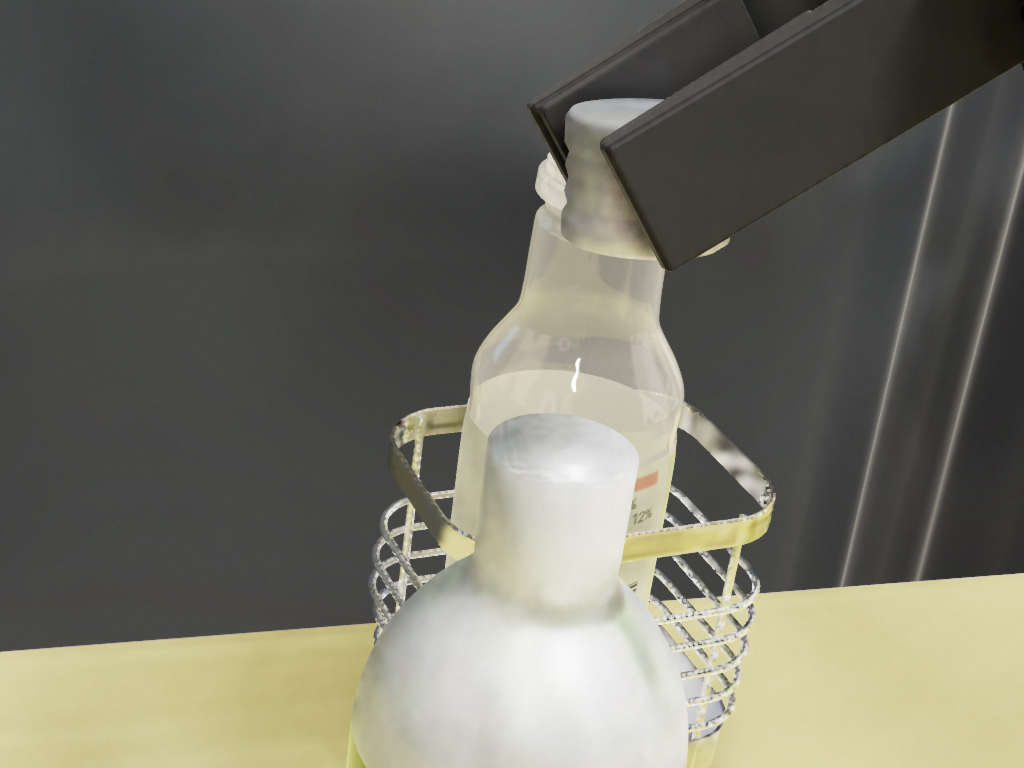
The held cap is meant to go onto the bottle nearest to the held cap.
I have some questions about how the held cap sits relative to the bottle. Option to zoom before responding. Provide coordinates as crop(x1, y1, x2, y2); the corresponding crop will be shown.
crop(360, 130, 770, 540)
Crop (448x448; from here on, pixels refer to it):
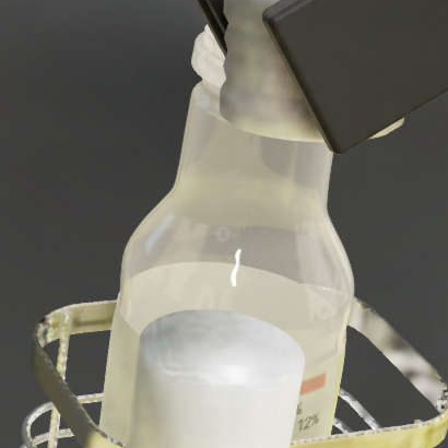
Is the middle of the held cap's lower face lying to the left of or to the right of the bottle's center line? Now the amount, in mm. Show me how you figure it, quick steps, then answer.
Lower end at (310,121), bottle at (222,350)
Gap along the axis ≈ 37.8 mm
Pushed straight on, it lands at (275,330)
Its miss has a component of 49.4 px to the right
Scale that way ≈ 6.1 px/mm
Offset = 49.4 / 6.1 = 8.1 mm
=> 8.1 mm right
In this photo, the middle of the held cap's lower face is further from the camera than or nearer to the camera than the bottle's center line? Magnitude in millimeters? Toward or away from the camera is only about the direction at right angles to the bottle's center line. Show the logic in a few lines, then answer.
Lower end at (310,121), bottle at (222,350)
Gap along the axis ≈ 37.8 mm
Pushed straight on, it lands at (275,330)
Its miss has a component of 27.7 px further from the camera
Scale that way ≈ 2.94 px/mm
Offset = 27.7 / 2.94 = 9.4 mm
=> 9.4 mm further
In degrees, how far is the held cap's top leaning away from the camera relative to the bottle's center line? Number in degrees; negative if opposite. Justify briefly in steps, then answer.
If it were straight, the held cap would be seen about 68° from end-on
It's seen about 77° from end-on
Its top leans 77 - 68 = 9° further from the camera, so its lower end points nearer to the camera
=> 9
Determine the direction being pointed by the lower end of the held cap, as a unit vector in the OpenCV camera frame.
[-0.03, 0.95, 0.32]
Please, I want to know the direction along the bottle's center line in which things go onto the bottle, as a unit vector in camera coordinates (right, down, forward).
[-0.12, 0.88, 0.46]
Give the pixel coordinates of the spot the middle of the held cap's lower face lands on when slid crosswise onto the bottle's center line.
(255,136)
